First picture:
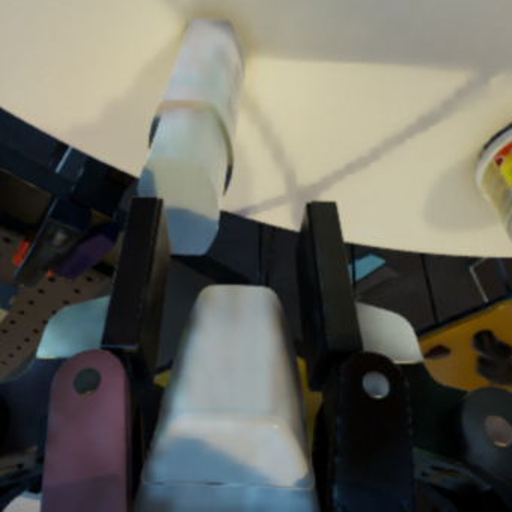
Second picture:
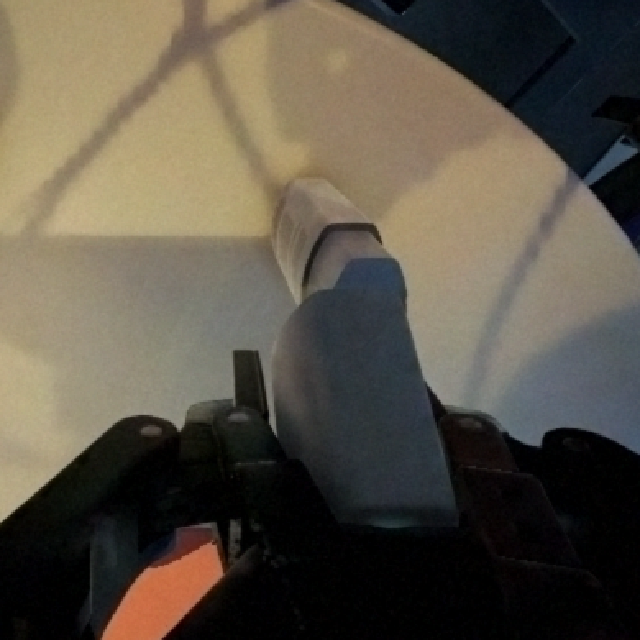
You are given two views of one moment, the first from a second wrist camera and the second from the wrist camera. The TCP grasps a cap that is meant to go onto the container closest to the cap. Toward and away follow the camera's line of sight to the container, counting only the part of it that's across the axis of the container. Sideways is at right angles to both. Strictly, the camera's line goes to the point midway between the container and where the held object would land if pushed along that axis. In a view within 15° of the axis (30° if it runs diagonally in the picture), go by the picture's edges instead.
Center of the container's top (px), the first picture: (179, 211)
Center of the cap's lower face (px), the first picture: (236, 369)
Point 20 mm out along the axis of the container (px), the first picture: (167, 262)
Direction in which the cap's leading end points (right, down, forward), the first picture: [0.03, -0.26, 0.97]
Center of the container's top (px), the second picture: (364, 320)
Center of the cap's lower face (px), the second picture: (335, 350)
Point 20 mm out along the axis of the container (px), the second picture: (385, 352)
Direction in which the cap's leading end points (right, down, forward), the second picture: [-0.01, -0.80, 0.60]
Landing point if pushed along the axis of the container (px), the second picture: (302, 281)
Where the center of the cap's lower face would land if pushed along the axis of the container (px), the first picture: (244, 244)

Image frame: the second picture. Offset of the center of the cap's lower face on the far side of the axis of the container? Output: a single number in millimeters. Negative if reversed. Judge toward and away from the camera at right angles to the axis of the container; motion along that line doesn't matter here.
-21.4

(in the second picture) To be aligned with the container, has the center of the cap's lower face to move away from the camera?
Yes

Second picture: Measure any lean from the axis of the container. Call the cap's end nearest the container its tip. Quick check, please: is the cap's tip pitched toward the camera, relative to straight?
Yes
